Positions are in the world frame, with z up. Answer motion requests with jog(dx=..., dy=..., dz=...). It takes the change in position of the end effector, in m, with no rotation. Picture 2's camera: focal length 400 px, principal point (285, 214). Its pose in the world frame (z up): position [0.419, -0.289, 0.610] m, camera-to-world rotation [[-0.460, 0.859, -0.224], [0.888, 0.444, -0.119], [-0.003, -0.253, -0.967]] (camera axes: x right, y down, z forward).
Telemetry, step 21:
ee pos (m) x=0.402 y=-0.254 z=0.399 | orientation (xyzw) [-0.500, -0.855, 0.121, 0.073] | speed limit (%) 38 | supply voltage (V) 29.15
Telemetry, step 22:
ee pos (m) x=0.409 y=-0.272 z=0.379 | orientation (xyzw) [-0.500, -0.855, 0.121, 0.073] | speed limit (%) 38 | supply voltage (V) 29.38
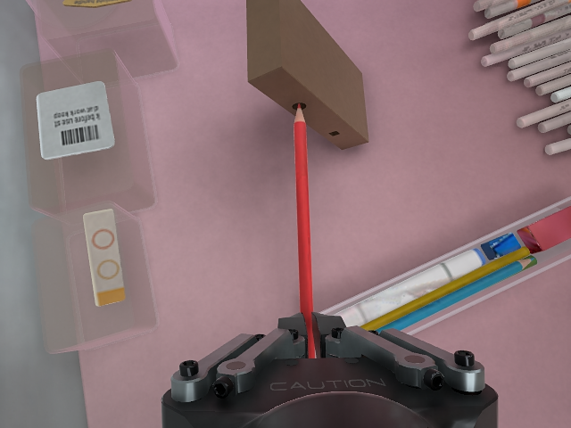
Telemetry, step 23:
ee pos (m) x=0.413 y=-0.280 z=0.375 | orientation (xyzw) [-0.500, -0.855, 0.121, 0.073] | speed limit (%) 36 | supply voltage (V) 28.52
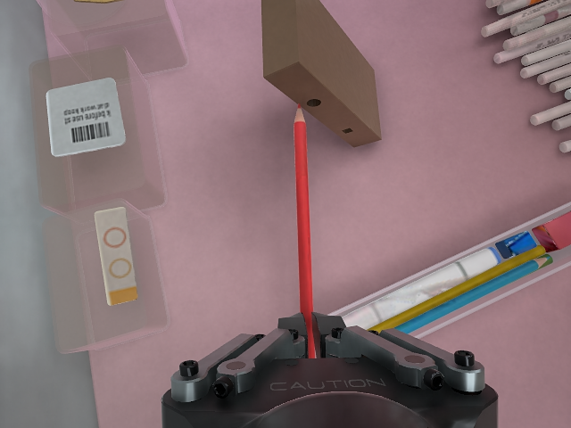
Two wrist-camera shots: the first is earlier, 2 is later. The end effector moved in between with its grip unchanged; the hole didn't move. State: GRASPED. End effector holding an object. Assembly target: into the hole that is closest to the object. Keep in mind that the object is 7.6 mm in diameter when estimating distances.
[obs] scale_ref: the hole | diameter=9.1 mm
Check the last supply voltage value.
28.52 V

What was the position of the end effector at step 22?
x=0.409 y=-0.272 z=0.379

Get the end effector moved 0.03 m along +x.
jog(dx=0.030, dy=0.000, dz=0.000)
